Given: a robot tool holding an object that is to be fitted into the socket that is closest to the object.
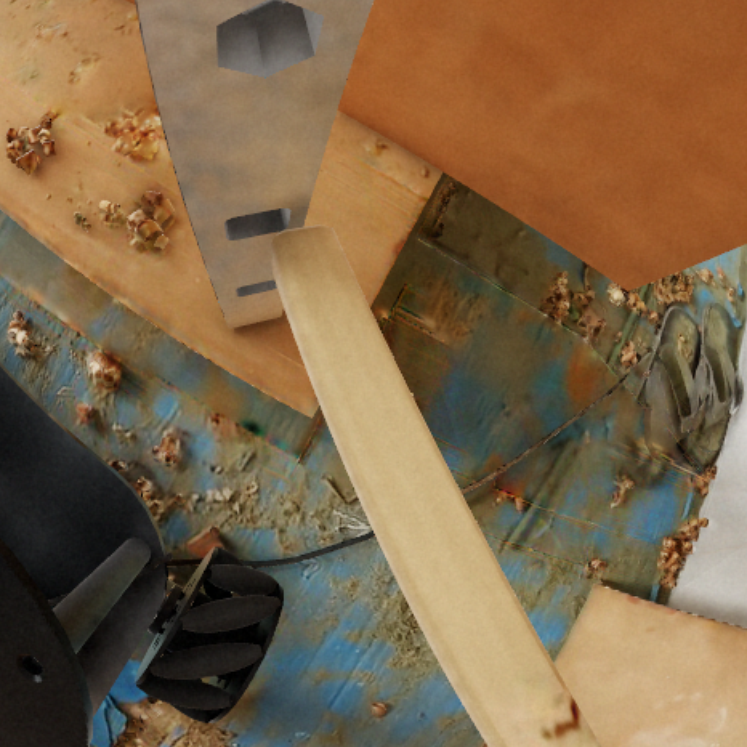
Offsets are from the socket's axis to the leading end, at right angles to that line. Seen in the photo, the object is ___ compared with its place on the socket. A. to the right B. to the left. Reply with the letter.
A

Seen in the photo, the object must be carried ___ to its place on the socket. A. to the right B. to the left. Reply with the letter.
B

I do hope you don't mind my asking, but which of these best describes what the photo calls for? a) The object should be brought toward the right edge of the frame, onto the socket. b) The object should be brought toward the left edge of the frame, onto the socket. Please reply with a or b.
b

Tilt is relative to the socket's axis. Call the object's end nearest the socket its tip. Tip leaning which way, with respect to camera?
Away from the camera.

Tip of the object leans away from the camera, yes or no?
Yes

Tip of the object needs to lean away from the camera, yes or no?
No

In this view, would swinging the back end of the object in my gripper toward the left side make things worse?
No

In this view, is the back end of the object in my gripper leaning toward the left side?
No
